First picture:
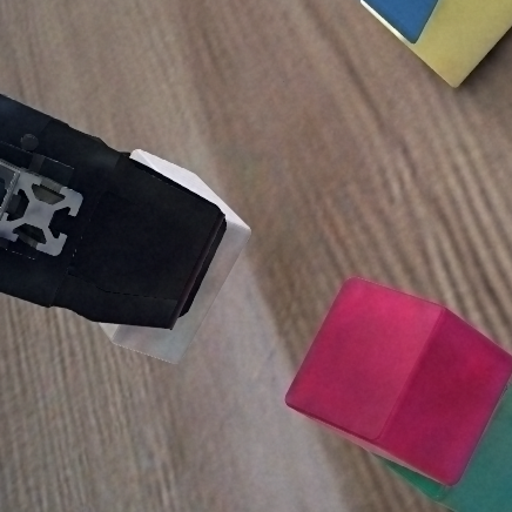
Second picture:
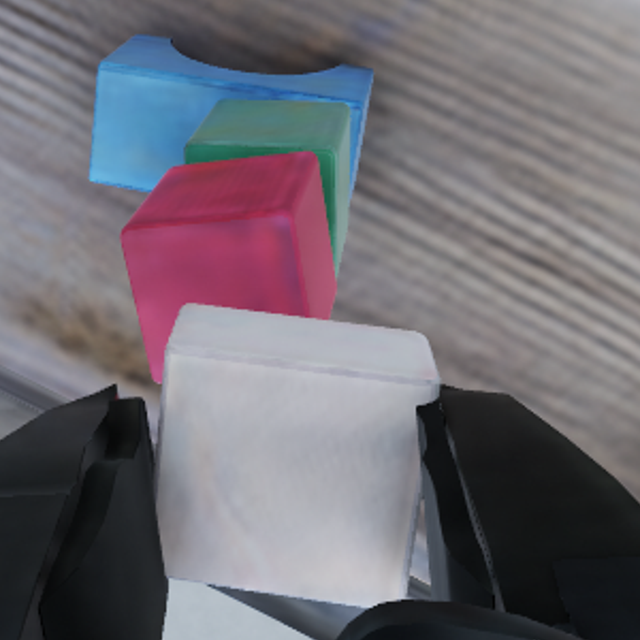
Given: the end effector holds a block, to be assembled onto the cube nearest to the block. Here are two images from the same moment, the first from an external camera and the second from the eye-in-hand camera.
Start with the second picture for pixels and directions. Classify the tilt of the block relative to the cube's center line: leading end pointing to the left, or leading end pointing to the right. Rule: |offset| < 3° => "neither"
left

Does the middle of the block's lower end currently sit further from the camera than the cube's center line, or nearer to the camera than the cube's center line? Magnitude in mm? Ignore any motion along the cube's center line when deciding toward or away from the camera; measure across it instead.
nearer, 8.3 mm

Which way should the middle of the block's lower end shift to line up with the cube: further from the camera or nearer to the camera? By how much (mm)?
further, 8.3 mm

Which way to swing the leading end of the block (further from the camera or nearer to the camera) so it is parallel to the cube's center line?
nearer

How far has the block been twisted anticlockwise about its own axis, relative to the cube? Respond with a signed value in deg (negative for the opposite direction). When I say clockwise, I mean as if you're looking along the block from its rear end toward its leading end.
-15

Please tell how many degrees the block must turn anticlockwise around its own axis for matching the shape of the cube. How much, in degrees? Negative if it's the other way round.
15

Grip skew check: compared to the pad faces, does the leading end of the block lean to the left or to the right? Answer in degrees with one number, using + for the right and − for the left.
1
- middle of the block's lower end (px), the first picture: (189, 266)
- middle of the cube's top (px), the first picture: (359, 354)
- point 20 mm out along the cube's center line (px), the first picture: (295, 317)
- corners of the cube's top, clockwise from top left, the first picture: (345, 270), (444, 305), (374, 446), (278, 401)
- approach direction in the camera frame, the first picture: [0.56, 0.42, 0.71]
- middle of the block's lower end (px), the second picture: (289, 422)
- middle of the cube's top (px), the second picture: (217, 304)
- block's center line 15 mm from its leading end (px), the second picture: (286, 482)
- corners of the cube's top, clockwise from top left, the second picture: (113, 226), (291, 212), (319, 381), (151, 386)
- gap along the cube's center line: 34.4 mm
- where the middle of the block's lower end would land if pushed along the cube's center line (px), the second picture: (323, 296)
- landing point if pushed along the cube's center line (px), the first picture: (303, 333)
